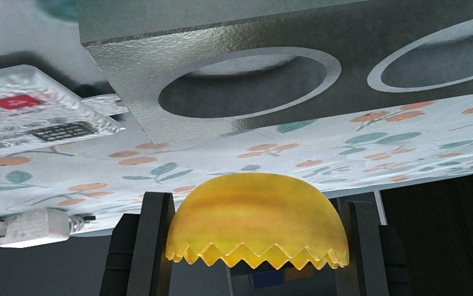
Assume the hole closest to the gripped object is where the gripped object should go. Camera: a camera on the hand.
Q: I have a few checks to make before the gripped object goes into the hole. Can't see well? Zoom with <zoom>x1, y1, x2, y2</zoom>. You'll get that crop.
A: <zoom>150, 6, 440, 296</zoom>
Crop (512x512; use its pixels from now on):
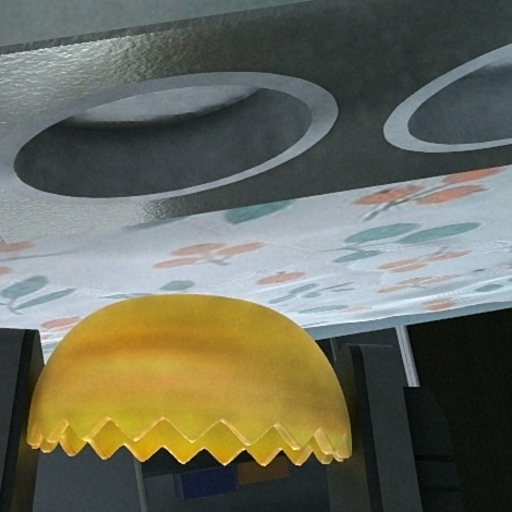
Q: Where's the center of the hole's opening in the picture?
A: (163, 150)
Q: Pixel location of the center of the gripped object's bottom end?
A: (190, 310)
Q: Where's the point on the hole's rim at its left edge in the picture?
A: (17, 176)
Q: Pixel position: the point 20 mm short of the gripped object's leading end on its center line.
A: (187, 443)
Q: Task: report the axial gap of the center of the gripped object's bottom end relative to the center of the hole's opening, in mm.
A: 25.6 mm
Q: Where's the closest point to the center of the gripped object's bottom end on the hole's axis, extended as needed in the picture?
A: (191, 308)
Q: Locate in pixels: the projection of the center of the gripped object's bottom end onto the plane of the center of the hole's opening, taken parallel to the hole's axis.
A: (163, 154)
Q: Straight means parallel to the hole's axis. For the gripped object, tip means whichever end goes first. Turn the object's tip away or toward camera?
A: toward
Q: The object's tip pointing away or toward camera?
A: away
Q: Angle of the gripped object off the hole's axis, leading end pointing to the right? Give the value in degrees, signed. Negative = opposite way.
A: 11
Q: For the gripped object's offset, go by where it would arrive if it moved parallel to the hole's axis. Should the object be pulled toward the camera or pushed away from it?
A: pulled
